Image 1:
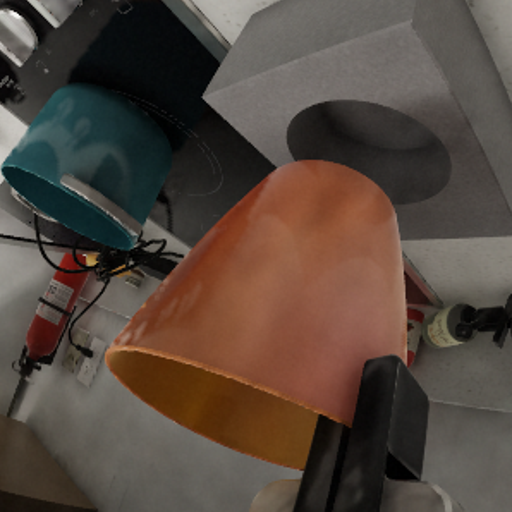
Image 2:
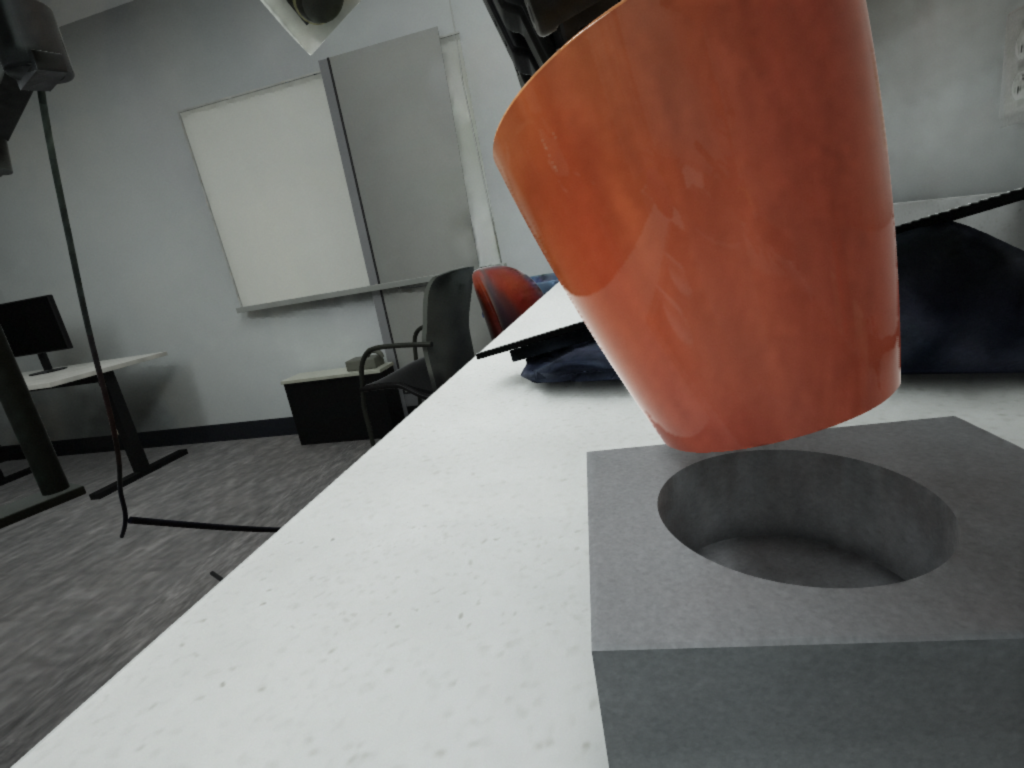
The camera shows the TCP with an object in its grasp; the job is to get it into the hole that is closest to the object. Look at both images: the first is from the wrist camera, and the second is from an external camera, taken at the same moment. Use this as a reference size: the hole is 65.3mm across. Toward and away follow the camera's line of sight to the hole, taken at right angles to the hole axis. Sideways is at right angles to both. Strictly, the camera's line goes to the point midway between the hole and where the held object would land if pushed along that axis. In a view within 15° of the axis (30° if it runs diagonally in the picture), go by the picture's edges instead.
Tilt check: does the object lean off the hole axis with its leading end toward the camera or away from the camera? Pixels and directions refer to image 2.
Toward
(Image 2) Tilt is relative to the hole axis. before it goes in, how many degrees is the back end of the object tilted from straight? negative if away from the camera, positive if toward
-5.5°
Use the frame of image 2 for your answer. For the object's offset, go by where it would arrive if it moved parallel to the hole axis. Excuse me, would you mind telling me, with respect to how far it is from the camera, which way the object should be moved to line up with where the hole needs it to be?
Farther from the camera
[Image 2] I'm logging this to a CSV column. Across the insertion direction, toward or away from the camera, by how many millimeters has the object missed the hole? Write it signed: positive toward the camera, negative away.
7.4
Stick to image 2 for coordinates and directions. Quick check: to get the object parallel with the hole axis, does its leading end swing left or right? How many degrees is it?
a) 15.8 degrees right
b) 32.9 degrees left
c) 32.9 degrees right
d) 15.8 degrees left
d
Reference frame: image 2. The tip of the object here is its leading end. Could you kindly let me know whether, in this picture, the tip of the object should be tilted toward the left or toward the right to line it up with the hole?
The tip should be tilted toward the left.
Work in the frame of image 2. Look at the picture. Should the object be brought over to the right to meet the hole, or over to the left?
right
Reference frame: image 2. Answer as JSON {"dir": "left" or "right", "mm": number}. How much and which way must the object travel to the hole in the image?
{"dir": "right", "mm": 3.5}
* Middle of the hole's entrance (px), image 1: (367, 159)
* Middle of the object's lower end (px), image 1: (326, 214)
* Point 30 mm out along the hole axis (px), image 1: (347, 228)
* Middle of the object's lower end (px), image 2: (770, 412)
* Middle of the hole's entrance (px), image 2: (789, 502)
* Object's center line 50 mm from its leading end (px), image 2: (697, 209)
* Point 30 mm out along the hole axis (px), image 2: (787, 391)
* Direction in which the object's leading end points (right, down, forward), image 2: [0.36, 0.93, 0.04]
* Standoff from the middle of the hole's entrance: 27.5 mm
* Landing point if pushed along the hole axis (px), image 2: (774, 516)
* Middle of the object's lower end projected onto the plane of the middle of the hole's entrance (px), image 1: (346, 152)
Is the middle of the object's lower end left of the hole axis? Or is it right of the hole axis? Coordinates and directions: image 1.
Left
